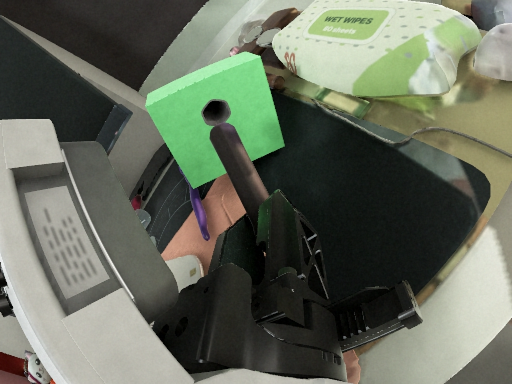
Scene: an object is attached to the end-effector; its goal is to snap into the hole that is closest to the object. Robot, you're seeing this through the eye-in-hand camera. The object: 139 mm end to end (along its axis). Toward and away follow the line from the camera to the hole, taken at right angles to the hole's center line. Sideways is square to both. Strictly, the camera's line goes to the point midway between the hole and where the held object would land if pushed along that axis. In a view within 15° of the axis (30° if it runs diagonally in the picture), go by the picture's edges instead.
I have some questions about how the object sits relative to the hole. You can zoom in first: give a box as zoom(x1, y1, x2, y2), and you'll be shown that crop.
zoom(150, 100, 290, 240)
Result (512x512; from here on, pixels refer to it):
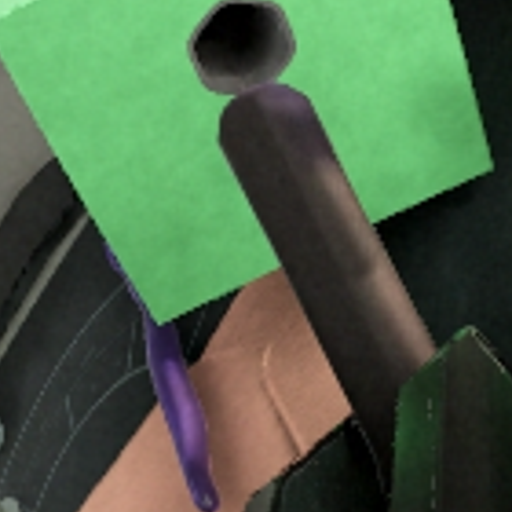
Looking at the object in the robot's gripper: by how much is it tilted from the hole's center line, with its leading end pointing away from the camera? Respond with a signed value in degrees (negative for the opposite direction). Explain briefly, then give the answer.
If it were straight, the object would be seen about 26° from end-on
It's seen about 50° from end-on
Its back end leans 50 - 26 = 24° further from the camera, so its leading end points nearer to the camera
Answer: -24
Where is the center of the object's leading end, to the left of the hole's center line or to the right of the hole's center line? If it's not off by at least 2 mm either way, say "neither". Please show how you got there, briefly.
Leading end at (256, 108), hole at (242, 47)
Gap along the axis ≈ 30.5 mm
Pushed straight in, it lands at (225, 55)
Its miss has a component of 18.2 px to the left
Scale that way ≈ 4.68 px/mm
Offset = 18.2 / 4.68 = 3.9 mm
Answer: left
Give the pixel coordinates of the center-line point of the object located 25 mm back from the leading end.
(307, 209)
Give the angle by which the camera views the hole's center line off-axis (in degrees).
23
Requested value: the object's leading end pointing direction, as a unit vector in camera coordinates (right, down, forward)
[-0.42, -0.82, 0.40]
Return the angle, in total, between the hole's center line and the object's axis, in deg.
24
